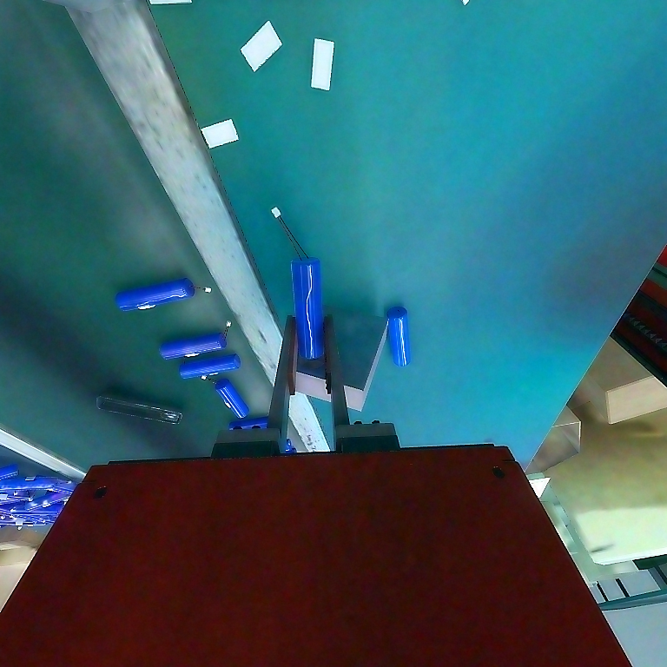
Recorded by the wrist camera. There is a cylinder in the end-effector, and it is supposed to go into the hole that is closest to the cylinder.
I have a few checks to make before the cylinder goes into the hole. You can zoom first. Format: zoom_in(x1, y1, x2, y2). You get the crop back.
zoom_in(240, 260, 400, 420)
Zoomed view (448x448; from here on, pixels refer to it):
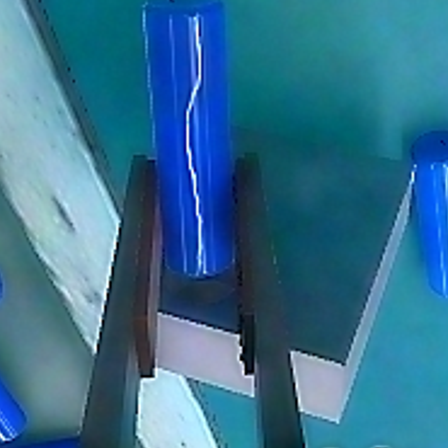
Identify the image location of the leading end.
(200, 261)
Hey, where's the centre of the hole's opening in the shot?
(203, 275)
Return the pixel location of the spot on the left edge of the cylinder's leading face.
(164, 263)
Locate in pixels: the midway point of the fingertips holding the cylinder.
(197, 187)
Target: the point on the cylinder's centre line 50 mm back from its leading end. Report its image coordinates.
(187, 74)
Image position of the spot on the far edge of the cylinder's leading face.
(198, 244)
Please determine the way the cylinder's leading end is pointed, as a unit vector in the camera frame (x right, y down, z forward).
[0.02, 0.89, 0.45]
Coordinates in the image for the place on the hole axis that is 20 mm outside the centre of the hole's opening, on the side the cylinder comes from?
(197, 219)
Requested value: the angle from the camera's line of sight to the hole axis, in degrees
43°
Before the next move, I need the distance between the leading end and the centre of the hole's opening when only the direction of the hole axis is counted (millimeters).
5 mm
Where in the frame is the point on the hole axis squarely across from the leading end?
(201, 261)
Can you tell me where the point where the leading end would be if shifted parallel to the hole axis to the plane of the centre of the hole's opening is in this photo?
(201, 274)
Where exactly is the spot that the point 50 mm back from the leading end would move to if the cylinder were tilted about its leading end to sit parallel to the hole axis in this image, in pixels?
(184, 101)
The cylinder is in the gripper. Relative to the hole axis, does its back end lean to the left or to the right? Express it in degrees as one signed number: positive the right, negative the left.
1
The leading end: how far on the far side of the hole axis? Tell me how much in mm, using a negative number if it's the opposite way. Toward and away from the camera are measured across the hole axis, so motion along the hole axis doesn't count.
0
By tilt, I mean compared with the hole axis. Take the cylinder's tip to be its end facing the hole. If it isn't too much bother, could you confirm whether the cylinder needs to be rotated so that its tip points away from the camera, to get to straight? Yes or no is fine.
Yes
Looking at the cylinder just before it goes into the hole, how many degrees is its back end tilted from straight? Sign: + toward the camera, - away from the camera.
-16°
